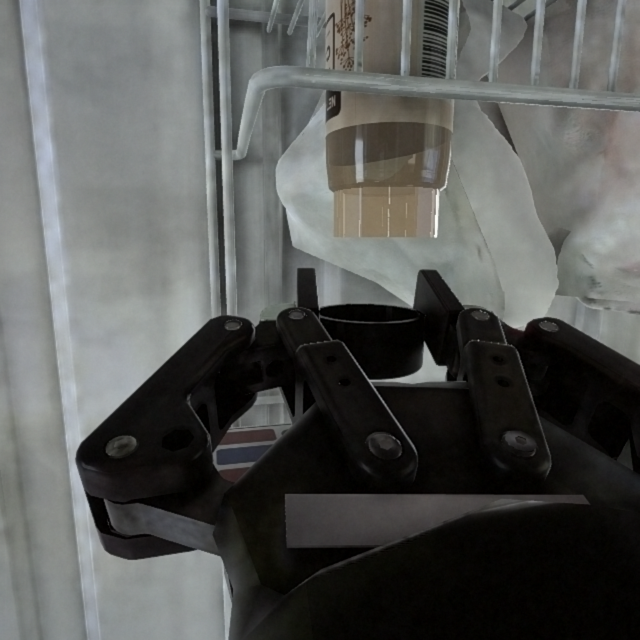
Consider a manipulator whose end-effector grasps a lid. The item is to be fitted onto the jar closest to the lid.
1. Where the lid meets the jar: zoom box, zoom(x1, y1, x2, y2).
zoom(250, 180, 470, 400)
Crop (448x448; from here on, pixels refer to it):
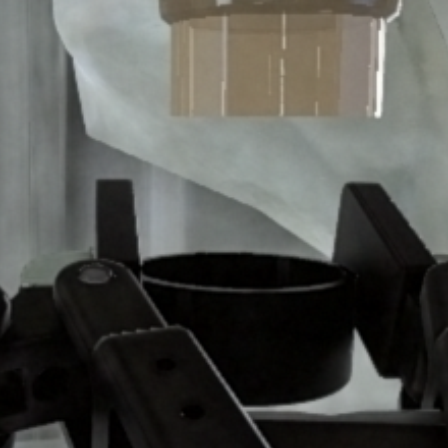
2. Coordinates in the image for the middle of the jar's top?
(273, 117)
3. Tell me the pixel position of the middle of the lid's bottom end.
(239, 268)
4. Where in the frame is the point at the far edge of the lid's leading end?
(241, 251)
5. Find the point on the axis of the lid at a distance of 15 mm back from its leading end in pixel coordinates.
(236, 345)
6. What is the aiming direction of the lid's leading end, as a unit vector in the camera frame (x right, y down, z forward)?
[0.01, -0.98, -0.19]
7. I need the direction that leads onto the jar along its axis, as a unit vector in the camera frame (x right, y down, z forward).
[0.01, -0.98, -0.20]
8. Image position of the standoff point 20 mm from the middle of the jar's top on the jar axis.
(269, 226)
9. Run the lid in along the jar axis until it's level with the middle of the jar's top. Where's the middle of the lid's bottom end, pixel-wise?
(244, 117)
